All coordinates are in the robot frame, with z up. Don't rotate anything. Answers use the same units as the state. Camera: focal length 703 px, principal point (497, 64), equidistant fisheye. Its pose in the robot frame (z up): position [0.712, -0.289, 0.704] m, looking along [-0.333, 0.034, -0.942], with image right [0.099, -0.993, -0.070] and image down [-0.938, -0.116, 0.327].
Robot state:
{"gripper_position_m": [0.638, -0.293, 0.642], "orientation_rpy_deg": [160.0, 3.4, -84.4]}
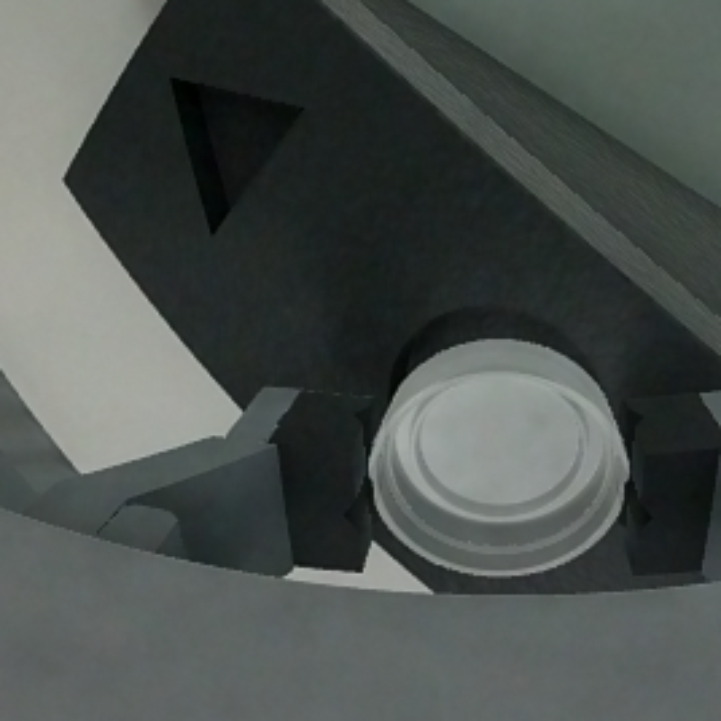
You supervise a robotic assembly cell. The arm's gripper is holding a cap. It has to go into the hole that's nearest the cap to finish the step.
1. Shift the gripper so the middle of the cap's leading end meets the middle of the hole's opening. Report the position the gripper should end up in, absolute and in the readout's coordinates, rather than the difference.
[0.638, -0.292, 0.637]
